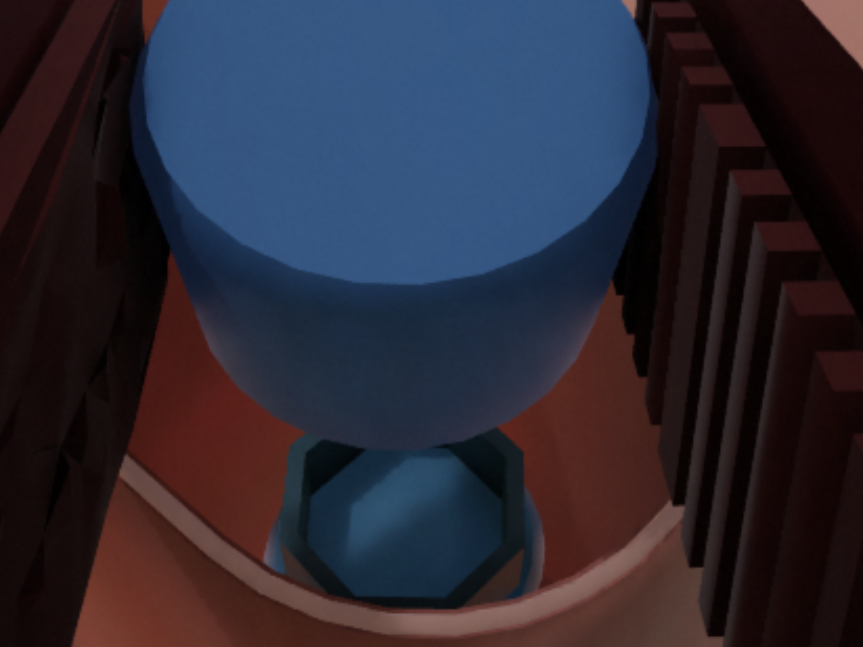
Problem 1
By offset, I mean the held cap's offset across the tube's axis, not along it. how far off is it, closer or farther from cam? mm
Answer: farther, 1.8 mm

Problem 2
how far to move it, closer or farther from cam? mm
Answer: closer, 1.8 mm

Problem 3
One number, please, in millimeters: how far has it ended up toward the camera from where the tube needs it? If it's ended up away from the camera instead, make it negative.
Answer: -1.8 mm

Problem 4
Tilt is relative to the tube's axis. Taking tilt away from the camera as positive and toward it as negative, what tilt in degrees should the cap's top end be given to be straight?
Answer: +4°

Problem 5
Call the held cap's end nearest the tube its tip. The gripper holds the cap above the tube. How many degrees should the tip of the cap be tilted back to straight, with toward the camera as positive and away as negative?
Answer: +4°

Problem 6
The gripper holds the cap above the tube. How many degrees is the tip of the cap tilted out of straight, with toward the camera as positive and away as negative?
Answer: -4°
